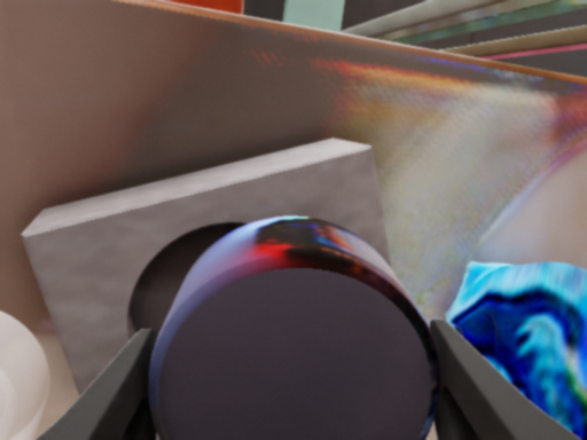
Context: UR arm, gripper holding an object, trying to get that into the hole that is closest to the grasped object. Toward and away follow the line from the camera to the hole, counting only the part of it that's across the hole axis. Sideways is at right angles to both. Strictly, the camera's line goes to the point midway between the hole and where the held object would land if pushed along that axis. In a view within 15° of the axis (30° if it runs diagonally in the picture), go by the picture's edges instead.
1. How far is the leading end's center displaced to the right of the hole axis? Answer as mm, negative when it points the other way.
14.7
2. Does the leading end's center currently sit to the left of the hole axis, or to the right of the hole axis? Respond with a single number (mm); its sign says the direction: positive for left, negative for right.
-14.7
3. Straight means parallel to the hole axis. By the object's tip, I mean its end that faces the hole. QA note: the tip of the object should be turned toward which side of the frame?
Left
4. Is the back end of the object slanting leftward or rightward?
It slants leftward.
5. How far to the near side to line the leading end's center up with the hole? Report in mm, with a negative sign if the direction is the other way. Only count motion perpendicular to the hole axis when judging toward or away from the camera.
-3.1
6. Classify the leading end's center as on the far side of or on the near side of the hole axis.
near side
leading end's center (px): (290, 328)
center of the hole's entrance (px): (229, 317)
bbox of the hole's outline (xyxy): [127, 222, 321, 405]
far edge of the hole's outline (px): (269, 391)
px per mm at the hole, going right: 3.0
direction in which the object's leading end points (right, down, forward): [-0.04, -0.23, 0.97]
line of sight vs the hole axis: 25°
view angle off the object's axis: 25°
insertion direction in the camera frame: [-0.27, -0.21, 0.94]
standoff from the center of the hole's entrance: 32.5 mm
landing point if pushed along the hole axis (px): (264, 288)
